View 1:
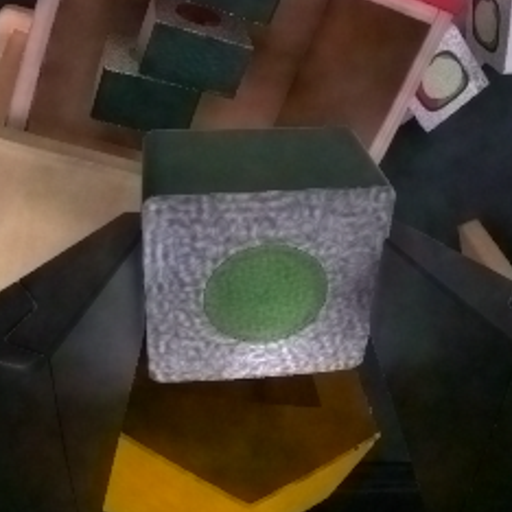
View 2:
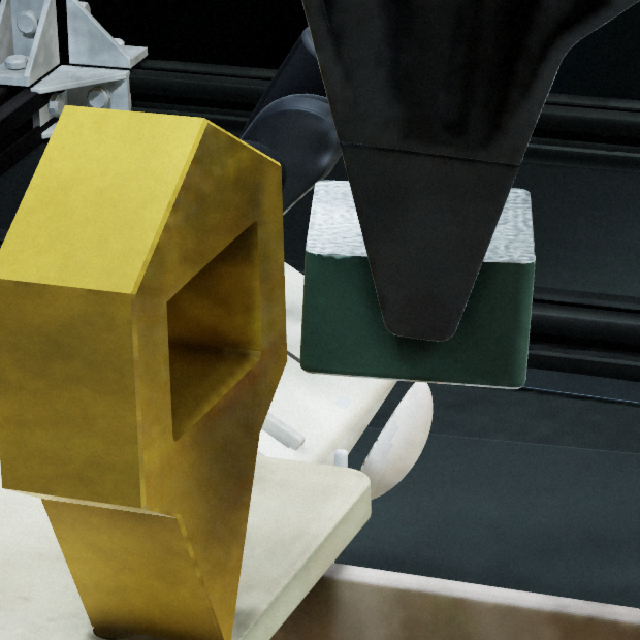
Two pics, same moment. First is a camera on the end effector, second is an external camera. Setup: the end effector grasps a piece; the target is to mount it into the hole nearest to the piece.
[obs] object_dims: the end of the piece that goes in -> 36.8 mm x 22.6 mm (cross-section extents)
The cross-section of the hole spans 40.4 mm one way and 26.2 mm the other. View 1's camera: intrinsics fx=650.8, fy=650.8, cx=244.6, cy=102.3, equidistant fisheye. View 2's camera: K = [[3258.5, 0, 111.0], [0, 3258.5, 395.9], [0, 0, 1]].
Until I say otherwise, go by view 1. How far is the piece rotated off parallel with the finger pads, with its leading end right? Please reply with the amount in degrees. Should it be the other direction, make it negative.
0
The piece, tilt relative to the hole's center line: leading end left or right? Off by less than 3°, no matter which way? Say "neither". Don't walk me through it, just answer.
Right
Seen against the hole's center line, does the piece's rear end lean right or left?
Left
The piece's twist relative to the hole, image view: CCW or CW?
CW
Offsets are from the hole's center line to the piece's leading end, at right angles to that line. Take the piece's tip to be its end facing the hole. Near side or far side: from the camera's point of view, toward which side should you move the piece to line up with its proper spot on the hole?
Far side
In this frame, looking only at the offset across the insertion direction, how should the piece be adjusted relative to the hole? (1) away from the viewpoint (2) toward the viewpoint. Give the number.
1
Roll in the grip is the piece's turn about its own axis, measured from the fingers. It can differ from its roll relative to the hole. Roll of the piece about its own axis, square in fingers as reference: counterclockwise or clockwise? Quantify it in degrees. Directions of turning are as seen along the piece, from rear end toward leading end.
Counterclockwise, 6°
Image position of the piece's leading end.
(249, 337)
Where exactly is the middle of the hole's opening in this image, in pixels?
(223, 351)
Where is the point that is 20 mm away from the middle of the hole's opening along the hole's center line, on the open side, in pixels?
(258, 283)
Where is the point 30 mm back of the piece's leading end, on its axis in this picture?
(256, 195)
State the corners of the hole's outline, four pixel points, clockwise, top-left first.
(128, 291), (296, 322), (322, 409), (129, 384)
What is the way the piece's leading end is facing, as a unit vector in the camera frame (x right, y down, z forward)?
[-0.03, 0.93, 0.37]
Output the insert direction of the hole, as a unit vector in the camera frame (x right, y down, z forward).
[-0.36, 0.86, 0.36]
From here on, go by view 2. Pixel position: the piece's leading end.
(305, 275)
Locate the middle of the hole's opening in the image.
(216, 329)
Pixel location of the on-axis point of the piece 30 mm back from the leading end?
(485, 285)
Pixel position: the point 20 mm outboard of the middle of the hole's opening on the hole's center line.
(326, 342)
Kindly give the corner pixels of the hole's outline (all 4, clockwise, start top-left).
(166, 300), (257, 218), (262, 357), (173, 446)
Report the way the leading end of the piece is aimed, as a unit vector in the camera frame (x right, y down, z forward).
[-1.00, -0.06, 0.08]
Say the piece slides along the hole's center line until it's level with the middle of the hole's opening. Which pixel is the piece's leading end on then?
(218, 265)
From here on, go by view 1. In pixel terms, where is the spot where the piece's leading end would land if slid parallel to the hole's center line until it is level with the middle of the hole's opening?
(220, 390)
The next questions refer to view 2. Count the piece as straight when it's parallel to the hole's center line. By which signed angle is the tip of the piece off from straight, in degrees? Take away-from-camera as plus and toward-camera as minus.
-19°
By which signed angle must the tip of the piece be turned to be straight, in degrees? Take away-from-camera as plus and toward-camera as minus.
+19°
